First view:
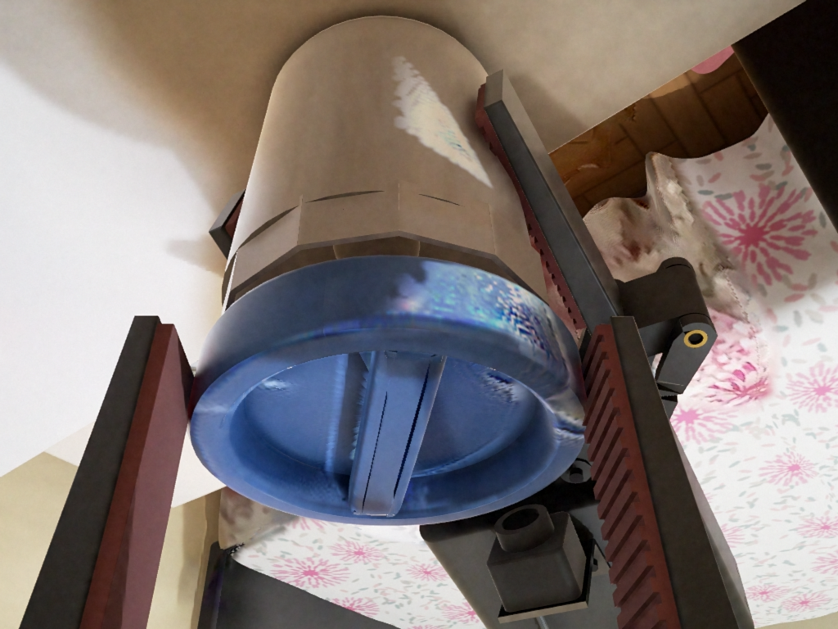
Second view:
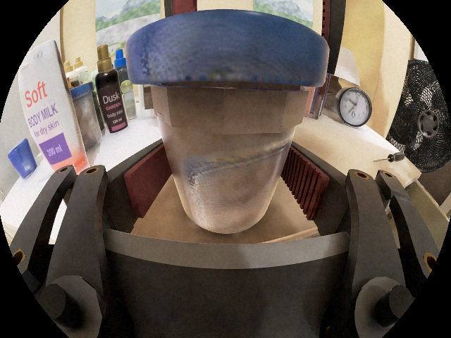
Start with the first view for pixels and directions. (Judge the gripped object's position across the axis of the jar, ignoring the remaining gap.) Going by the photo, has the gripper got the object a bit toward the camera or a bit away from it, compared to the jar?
A bit away from the camera, 5 mm.
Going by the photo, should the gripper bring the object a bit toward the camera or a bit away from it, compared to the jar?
A bit toward the camera, 5 mm.
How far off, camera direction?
5 mm too far from the camera.
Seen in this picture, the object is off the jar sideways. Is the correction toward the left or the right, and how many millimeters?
Toward the left, 1 mm
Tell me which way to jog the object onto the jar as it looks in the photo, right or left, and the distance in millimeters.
Left, 1 millimeter
